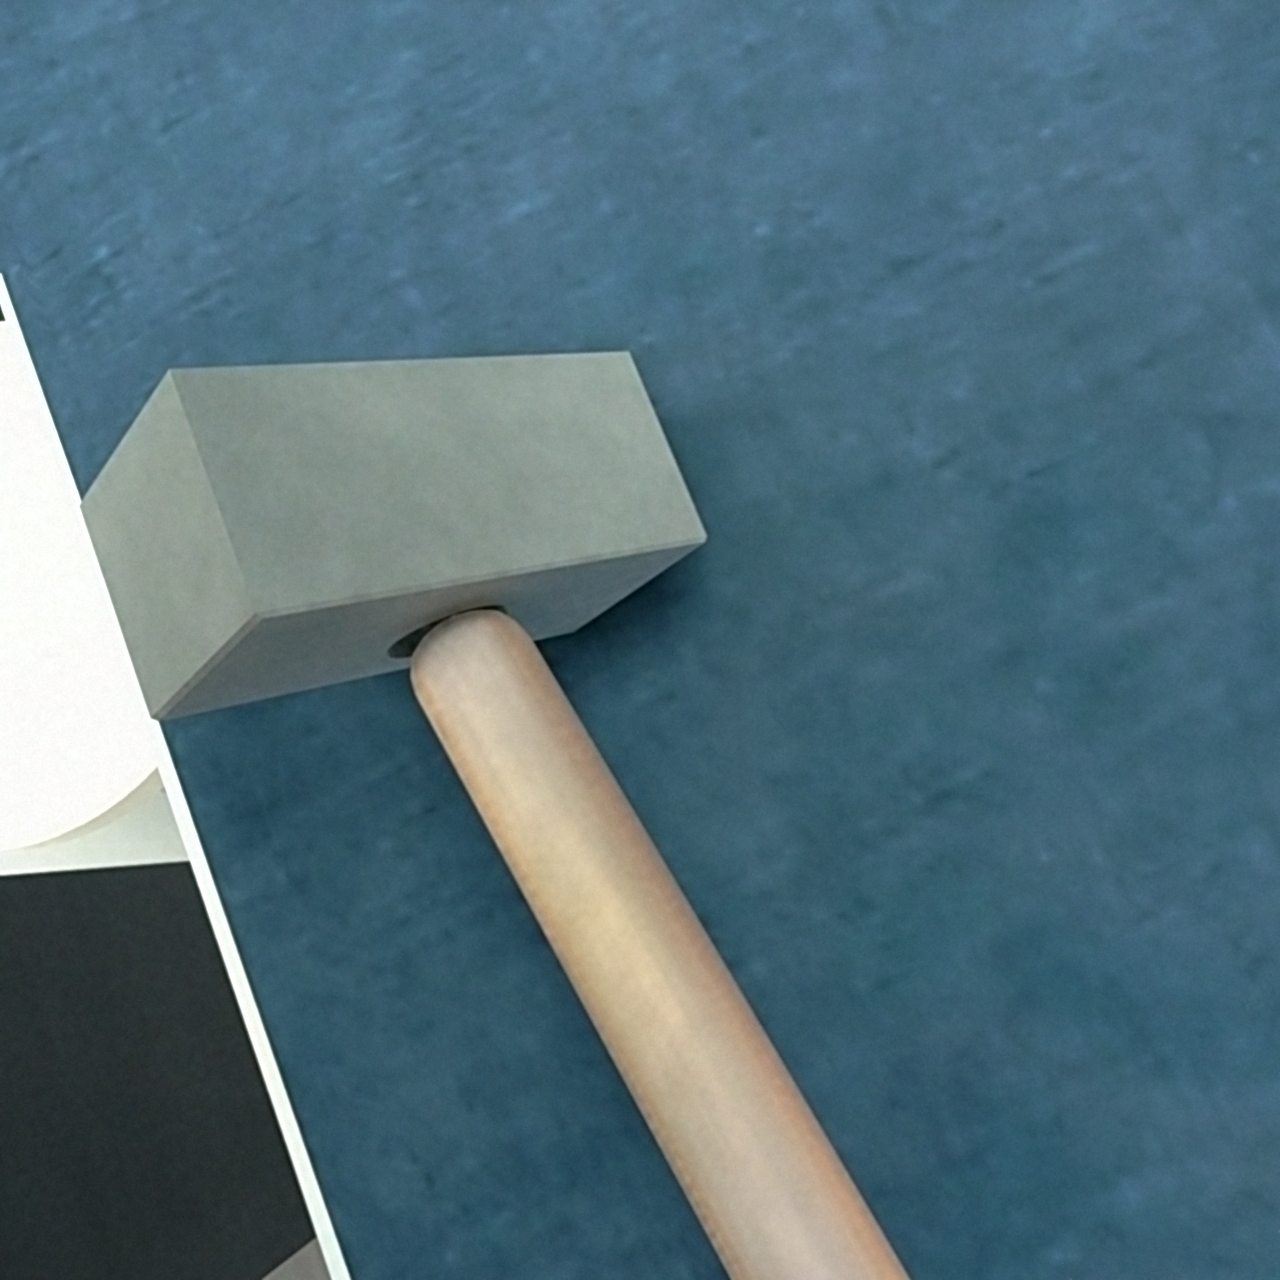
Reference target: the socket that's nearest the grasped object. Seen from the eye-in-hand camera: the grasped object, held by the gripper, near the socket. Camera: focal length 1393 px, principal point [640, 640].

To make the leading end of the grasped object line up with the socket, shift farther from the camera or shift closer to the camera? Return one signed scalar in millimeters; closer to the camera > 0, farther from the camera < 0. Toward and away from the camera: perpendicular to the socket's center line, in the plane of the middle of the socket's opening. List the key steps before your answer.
Leading end at [454, 632], socket at [448, 632]
Gap along the axis ≈ 1.4 mm
Pushed straight in, it lands at [450, 622]
Its miss has a component of 8.6 px closer to the camera
Scale that way ≈ 1.91 px/mm
Offset = 8.6 / 1.91 = 4.5 mm
So: -4.5

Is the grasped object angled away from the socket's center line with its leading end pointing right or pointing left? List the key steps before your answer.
Leading end at [454, 632]
50 mm back along its center line: [661, 1011]
If it were straight, that would be at [609, 1041]
The difference has a component of 56.2 px right
At about 9.31 px/mm, that's 56.2 / 9.31 = 6.0 mm
Its rear end leans asin(6.0 / 50) = 7° that way, so its leading end points left
So: left

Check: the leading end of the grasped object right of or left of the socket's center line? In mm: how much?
0.6 mm right

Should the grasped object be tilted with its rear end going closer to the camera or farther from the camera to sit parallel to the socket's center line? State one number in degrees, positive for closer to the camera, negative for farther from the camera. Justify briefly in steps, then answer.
If it were straight, the grasped object would be seen about 77° from end-on
It's seen about 64° from end-on
Its rear end leans 77 - 64 = 13° closer to the camera, so its leading end points farther from the camera
So: -13
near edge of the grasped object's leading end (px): [444, 611]
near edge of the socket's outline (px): [442, 617]
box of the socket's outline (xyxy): [386, 604, 509, 658]
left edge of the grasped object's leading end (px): [406, 656]
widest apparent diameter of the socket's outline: 131 px
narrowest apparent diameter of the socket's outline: 29 px
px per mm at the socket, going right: 8.3
